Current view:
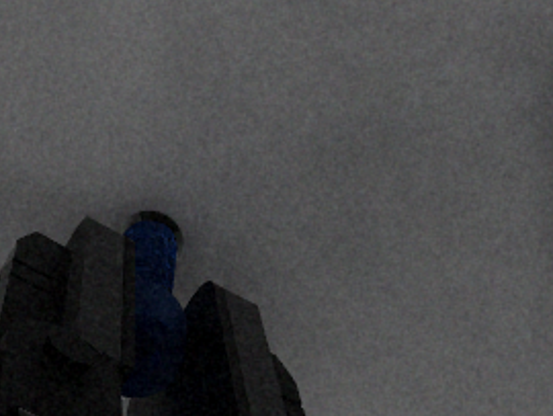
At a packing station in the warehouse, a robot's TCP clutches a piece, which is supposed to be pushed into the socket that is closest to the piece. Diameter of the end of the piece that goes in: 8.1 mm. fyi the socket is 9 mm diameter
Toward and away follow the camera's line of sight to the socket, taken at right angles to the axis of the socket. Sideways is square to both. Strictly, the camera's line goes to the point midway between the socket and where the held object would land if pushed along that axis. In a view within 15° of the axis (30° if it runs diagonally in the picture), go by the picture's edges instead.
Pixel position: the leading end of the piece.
(149, 245)
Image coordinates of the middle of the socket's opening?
(150, 241)
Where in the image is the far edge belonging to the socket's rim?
(139, 267)
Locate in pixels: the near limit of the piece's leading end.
(159, 221)
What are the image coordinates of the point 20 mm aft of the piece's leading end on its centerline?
(137, 320)
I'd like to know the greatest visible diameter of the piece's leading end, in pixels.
58 px
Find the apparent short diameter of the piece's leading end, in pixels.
50 px
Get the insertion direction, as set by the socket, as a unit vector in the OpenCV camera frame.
[0.19, -0.36, 0.91]
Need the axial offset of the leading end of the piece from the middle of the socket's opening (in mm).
1.6 mm
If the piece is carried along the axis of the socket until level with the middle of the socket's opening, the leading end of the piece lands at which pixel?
(150, 241)
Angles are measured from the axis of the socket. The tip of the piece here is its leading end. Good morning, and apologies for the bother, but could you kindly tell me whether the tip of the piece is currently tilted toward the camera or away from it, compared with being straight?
Toward
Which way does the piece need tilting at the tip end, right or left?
Right
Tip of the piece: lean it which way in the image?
Right
